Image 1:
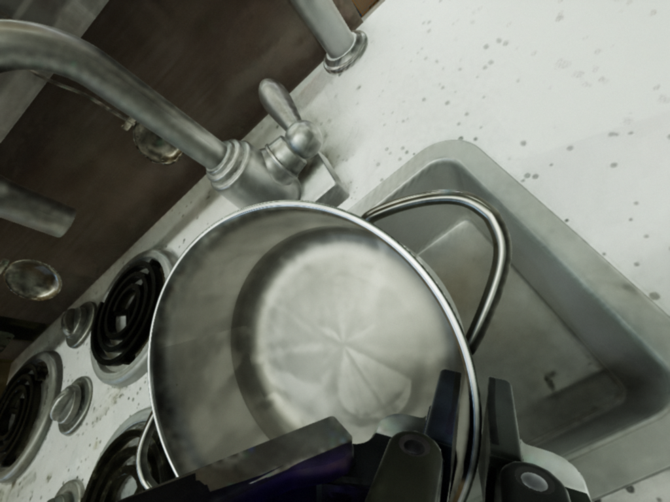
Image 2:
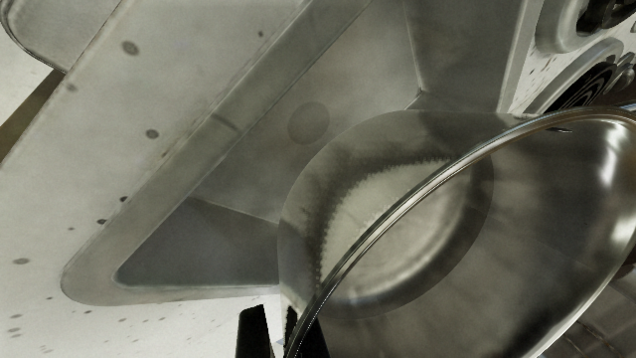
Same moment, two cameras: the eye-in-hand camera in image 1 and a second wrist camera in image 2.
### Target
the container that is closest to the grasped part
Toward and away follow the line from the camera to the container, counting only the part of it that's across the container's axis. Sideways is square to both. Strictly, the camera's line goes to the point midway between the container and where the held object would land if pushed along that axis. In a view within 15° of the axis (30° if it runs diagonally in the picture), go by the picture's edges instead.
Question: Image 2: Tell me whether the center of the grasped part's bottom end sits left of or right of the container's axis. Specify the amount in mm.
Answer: Left, 7.7 mm
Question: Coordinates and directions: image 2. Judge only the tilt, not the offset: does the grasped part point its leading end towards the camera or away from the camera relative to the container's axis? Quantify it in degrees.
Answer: Away, 23.5°
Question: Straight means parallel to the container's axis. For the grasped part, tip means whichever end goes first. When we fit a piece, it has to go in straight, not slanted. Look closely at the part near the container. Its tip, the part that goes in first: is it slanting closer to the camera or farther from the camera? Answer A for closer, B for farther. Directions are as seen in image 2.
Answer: B
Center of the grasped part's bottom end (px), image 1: [344, 344]
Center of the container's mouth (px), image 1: [357, 358]
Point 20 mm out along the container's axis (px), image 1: [338, 353]
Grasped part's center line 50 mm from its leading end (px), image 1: [294, 376]
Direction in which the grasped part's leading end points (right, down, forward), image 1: [0.40, 0.00, 0.92]
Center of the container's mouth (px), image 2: [362, 179]
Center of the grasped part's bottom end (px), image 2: [380, 217]
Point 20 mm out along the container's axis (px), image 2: [383, 200]
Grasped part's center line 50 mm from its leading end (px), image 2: [456, 293]
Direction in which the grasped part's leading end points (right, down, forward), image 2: [-0.28, -0.39, 0.88]
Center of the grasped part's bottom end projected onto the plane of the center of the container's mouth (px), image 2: [353, 187]
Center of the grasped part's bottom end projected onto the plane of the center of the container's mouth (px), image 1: [368, 351]
